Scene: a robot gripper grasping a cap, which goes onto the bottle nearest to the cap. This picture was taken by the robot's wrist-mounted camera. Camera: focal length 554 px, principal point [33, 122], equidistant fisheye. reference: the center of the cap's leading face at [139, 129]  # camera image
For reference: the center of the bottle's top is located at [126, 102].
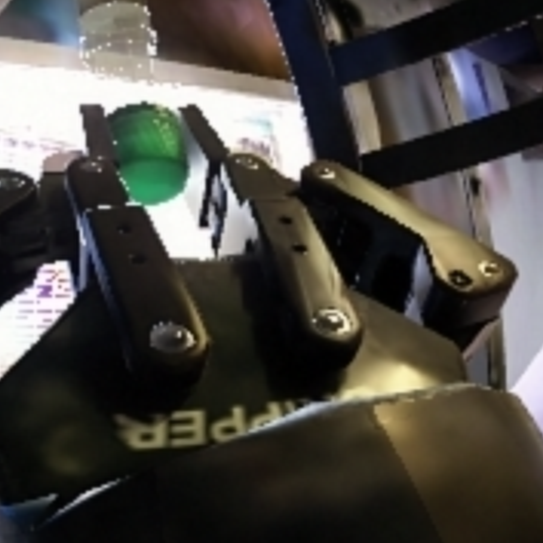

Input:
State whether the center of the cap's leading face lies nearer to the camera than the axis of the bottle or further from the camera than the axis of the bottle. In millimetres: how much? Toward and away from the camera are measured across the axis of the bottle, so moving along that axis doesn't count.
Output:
Hard to tell from this view: probably between 5 mm nearer and 8 mm further. I'd look again from closer, or from another side.
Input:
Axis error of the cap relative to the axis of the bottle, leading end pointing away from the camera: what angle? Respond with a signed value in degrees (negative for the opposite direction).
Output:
+23.7
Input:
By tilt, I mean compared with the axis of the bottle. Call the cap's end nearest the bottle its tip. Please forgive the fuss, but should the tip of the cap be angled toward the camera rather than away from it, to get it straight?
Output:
Yes
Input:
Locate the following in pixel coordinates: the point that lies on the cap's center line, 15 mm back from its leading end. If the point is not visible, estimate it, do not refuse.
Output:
[145, 169]
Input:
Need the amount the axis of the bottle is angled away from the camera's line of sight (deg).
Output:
72.0
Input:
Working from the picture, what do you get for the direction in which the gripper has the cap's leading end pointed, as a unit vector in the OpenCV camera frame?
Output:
[0.00, -0.76, 0.65]
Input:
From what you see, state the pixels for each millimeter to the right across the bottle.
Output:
3.2
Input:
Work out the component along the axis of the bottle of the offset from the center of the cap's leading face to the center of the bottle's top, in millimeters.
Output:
10
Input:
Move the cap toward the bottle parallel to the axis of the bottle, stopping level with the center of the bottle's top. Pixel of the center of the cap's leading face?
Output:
[135, 99]
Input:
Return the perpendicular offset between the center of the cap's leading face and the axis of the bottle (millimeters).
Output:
3
